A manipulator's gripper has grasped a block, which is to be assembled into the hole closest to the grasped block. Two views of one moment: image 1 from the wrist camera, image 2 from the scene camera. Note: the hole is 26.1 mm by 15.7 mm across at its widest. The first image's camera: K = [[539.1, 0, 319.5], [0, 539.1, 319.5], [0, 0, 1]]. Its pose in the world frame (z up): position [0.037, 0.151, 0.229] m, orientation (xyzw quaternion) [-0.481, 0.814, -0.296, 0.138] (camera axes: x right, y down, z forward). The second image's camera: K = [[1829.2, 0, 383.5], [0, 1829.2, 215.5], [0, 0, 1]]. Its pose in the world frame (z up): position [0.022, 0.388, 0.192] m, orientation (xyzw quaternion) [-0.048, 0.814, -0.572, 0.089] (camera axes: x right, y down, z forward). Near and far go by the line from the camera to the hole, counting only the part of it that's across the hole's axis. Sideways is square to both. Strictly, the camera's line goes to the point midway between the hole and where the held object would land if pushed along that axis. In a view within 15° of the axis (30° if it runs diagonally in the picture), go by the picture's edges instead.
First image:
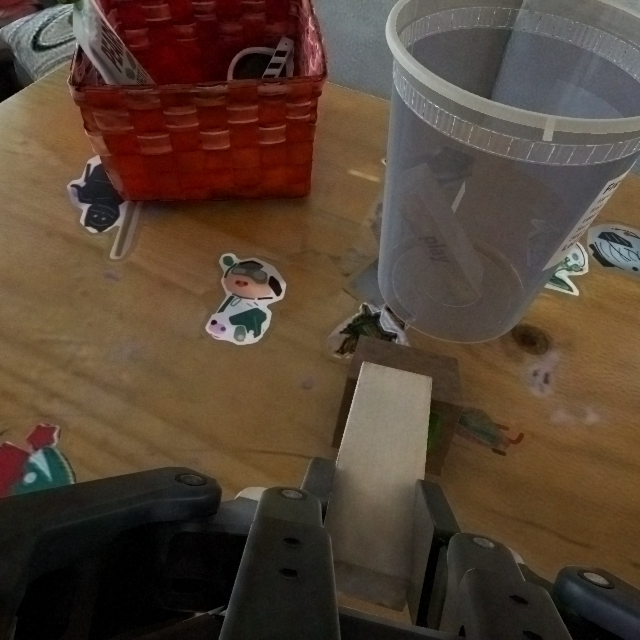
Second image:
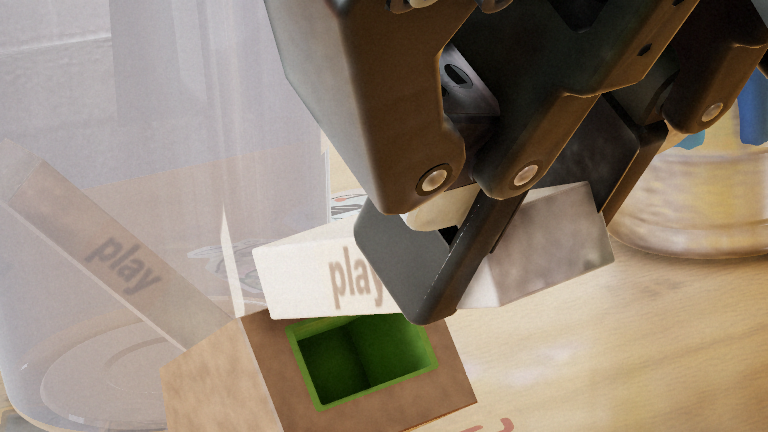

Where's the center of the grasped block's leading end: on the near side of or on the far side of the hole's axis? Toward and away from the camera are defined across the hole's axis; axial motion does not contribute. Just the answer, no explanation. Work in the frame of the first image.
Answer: near side
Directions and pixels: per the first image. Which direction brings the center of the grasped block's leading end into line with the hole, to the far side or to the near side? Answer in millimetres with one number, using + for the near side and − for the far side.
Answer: -18
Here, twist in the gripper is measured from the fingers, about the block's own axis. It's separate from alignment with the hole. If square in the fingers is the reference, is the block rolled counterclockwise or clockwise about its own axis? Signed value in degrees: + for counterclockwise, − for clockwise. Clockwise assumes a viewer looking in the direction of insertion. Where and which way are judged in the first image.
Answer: 1
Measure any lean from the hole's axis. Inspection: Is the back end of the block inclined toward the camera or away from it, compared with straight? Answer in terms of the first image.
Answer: The back end is inclined 13° away from the camera.
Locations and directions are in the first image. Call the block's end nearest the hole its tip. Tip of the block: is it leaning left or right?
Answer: Right.
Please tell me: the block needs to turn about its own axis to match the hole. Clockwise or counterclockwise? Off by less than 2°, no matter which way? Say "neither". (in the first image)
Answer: neither
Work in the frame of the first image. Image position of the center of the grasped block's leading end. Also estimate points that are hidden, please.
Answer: x=393, y=383
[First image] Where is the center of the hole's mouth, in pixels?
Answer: x=399, y=423
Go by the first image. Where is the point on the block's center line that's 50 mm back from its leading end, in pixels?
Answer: x=373, y=497
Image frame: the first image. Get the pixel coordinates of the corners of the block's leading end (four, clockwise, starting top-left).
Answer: x=362, y=360, x=432, y=376, x=423, y=406, x=356, y=390
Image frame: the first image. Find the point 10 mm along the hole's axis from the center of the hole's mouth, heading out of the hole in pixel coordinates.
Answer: x=397, y=437
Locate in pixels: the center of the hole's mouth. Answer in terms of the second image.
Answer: x=363, y=347
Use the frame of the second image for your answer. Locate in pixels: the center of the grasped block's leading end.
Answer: x=314, y=266
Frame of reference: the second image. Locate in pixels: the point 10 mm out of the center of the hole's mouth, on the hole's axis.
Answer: x=386, y=335
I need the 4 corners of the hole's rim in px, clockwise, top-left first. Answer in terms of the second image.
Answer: x=291, y=329, x=402, y=291, x=432, y=365, x=321, y=406
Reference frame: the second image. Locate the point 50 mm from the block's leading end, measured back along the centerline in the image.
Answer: x=457, y=251
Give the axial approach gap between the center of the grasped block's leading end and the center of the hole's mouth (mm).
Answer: 5 mm
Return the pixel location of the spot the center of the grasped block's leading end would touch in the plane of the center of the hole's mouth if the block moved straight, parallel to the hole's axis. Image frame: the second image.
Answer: x=304, y=272
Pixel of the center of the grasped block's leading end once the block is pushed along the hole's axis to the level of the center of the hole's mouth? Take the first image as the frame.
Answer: x=394, y=378
